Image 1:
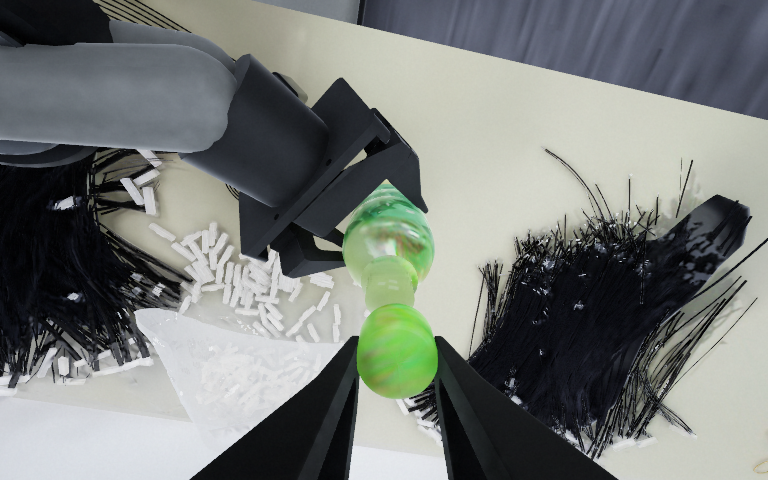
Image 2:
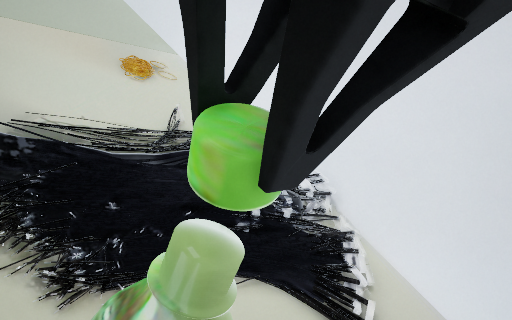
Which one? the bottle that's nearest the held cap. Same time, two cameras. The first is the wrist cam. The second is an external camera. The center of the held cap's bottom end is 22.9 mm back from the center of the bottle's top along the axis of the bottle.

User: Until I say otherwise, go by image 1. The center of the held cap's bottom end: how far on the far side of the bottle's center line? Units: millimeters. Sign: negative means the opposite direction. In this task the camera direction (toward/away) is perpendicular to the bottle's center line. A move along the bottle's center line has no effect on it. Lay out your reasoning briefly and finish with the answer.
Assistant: Image 1: leading end at [396, 337], bottle at [389, 300]
Image 2: leading end at [235, 178], bottle at [209, 241]
Let g be the gap along the axis, d the offset away from image 1's camera, and s the offset to the right in image 1
s ≈ 2.4 mm
In image 1 it looks 15.1 mm out along the axis: 0.56 g + 0.83 d - 0.01 s = 15.1
In image 2 it looks 20.8 mm out along the axis: 0.81 g + 0.46 d + 0.35 s = 20.8
Solving: g = 23.2 mm, d = 2.6 mm
So: 2.6

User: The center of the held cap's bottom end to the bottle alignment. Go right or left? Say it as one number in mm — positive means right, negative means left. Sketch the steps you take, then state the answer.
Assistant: Leading end at [396, 337], bottle at [389, 300]
Gap along the axis ≈ 22.9 mm
Pushed straight on, it lands at [394, 305]
Its miss has a component of 5.0 px right
Scale that way ≈ 2.05 px/mm
Offset = 5.0 / 2.05 = 2.4 mm
So: -2.4

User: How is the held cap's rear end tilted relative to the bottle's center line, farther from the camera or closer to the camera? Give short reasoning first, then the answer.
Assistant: Leading end at [396, 337]
10 mm back along its center line: [396, 349]
If it were straight, that would be at [396, 355]
The difference has a component of 5.4 px closer to the camera
At about 2.04 px/mm, that's 5.4 / 2.04 = 2.6 mm
Its rear end leans asin(2.6 / 10) = 15° that way, so its leading end points farther from the camera
So: Closer

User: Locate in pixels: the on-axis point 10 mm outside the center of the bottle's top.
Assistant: [389, 312]

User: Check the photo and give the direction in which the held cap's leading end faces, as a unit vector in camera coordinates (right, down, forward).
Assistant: [0.02, -0.12, 0.99]

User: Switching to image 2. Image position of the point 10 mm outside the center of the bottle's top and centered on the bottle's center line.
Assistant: [219, 217]

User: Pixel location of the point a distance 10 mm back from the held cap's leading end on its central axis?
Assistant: [240, 152]

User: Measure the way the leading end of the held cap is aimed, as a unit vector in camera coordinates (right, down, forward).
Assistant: [-0.17, 0.79, 0.58]

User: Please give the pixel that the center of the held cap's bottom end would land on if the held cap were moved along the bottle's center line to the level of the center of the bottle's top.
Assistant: [211, 235]

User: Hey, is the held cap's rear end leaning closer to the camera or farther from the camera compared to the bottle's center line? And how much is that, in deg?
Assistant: 12° closer
